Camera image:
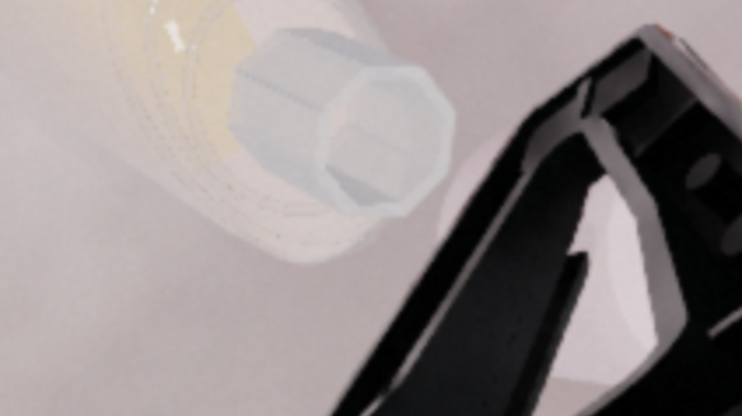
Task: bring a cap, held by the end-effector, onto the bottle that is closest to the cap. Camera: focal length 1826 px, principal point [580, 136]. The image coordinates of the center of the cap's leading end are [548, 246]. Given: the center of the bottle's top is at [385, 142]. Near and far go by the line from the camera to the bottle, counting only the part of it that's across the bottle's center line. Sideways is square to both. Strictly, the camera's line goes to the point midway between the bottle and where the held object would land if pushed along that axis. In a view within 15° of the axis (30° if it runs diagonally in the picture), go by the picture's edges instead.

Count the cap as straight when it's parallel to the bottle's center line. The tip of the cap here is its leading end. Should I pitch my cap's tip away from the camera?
No.
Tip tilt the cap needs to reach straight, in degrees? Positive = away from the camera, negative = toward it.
-10°
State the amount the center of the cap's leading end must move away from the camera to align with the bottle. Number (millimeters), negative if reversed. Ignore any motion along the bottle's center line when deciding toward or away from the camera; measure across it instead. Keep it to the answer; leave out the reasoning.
4.7
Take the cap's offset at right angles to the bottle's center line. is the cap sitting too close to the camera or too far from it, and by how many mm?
too close to the camera, 4.7 mm
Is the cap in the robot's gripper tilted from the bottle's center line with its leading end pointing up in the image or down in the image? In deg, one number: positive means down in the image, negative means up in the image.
14
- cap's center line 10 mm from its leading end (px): [616, 247]
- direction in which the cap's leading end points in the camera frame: [-0.54, 0.05, 0.84]
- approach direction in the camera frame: [-0.57, -0.24, 0.78]
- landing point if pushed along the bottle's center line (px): [341, 141]
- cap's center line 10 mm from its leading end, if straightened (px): [620, 283]
